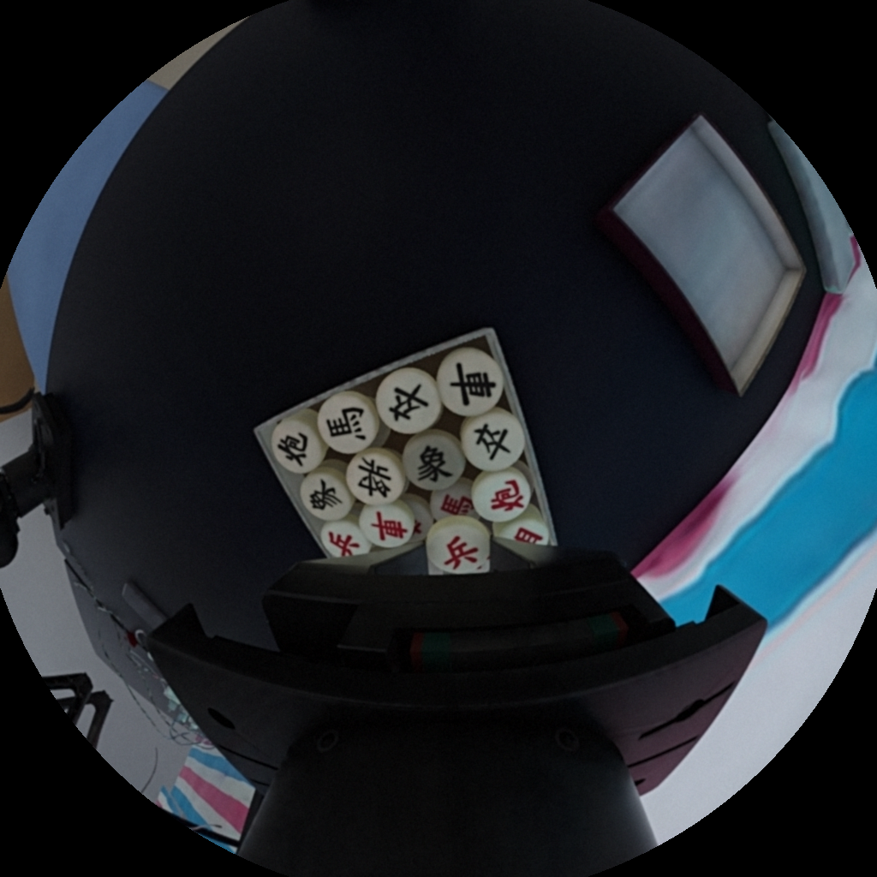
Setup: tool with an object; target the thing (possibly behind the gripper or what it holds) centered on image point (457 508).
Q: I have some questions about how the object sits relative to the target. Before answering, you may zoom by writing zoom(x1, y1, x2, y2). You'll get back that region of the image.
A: zoom(380, 460, 520, 600)
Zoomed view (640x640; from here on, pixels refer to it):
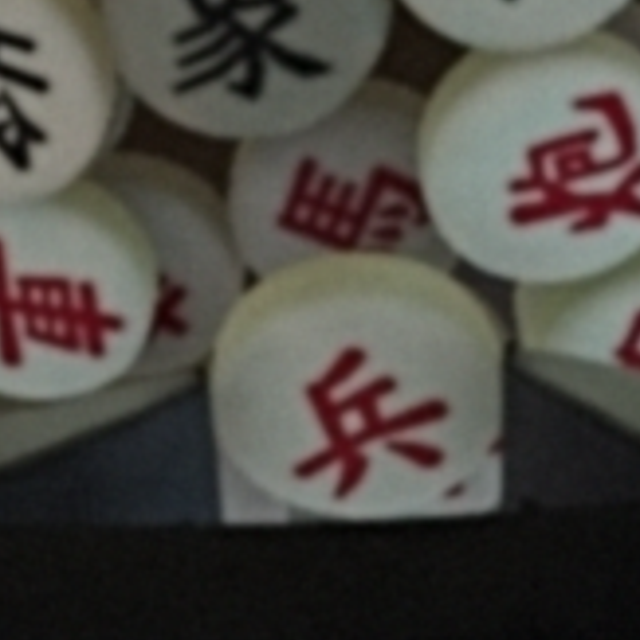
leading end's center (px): (357,358)
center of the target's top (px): (352,219)
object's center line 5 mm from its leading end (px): (357,390)
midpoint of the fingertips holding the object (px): (357,427)
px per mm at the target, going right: 9.5
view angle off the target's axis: 32°
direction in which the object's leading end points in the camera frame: [0.05, -0.34, 0.94]
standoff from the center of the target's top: 20.8 mm
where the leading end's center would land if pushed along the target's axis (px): (354,240)
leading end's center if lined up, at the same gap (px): (355,335)
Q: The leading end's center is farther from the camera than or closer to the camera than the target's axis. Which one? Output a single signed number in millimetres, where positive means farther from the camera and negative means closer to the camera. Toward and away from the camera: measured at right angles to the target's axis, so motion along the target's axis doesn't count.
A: 2.7
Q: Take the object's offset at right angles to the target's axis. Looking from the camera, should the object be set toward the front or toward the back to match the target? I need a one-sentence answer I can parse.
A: It should be set toward the front.
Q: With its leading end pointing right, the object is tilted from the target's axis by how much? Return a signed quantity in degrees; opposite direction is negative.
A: 1
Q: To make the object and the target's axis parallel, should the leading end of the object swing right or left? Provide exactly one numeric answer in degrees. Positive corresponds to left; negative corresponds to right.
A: 1
